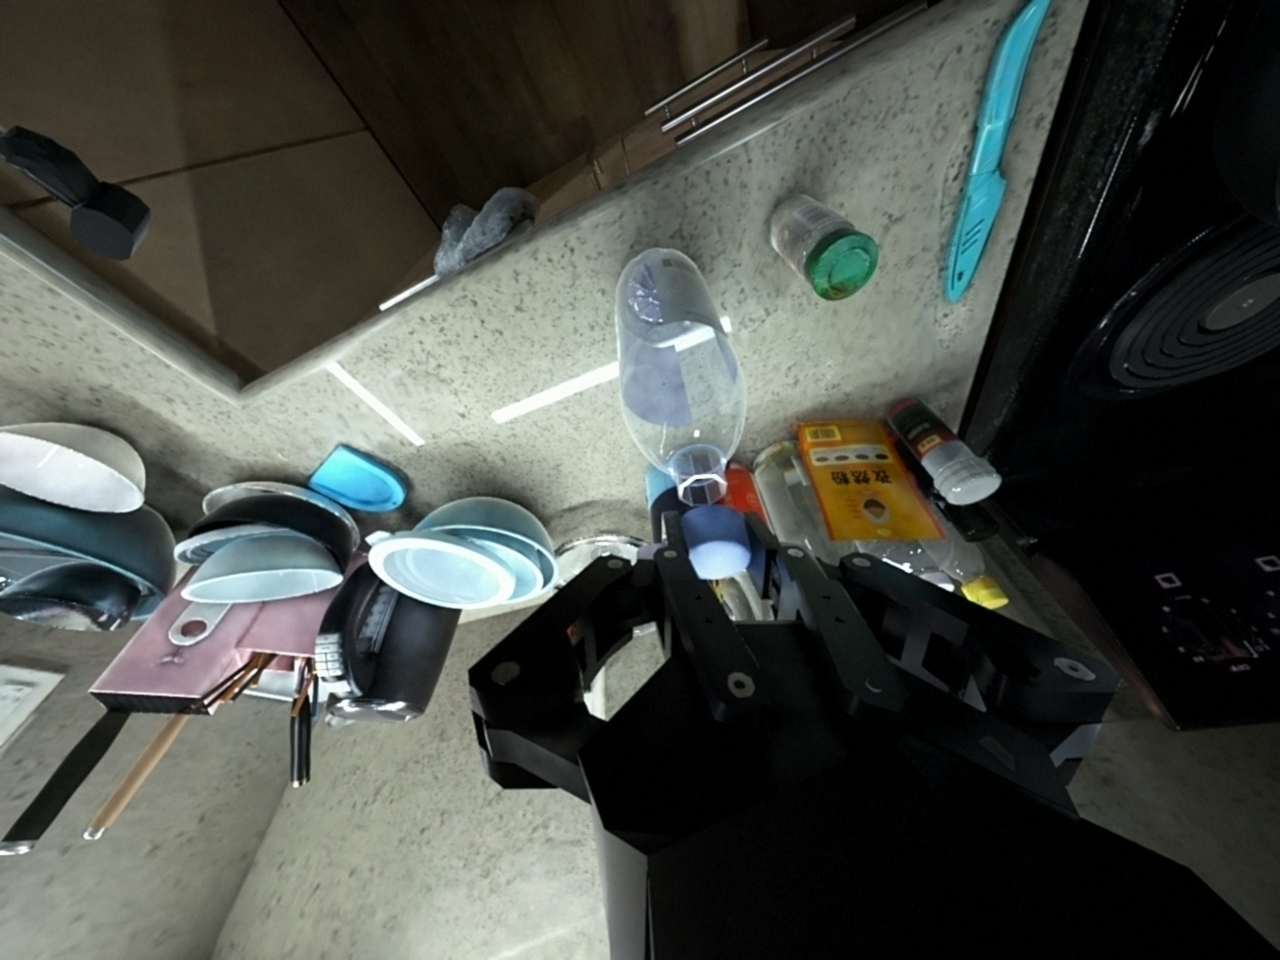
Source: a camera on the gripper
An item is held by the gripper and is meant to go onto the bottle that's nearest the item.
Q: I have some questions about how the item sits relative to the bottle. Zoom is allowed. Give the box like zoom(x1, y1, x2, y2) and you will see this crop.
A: zoom(630, 450, 770, 590)
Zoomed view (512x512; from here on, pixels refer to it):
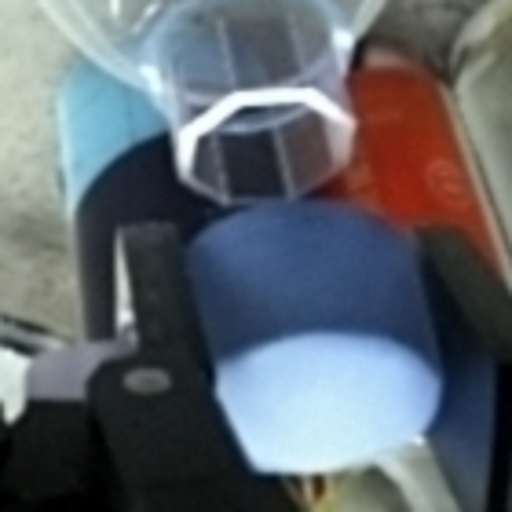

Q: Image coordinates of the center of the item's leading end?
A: (292, 280)

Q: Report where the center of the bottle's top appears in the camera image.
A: (266, 151)

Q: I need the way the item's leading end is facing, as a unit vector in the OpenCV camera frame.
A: [0.00, -0.69, 0.72]

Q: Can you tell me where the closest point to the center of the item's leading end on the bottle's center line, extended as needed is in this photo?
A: (296, 287)

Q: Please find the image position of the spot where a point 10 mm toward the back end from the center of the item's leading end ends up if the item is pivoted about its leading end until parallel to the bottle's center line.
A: (308, 349)

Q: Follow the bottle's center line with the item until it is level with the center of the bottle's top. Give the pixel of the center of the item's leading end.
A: (262, 143)

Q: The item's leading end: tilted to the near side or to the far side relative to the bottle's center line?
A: far side

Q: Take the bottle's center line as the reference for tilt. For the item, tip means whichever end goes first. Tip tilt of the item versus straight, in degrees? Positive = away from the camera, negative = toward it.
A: +4°

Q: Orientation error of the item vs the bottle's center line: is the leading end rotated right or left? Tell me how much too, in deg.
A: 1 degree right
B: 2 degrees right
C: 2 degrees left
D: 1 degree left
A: B

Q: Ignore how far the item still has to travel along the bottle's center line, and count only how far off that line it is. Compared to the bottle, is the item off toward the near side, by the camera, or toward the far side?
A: Toward the near side, 2 mm.

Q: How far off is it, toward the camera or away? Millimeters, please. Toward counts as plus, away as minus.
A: +2 mm

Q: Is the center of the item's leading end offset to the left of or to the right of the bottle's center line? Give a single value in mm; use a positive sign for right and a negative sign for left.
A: 0
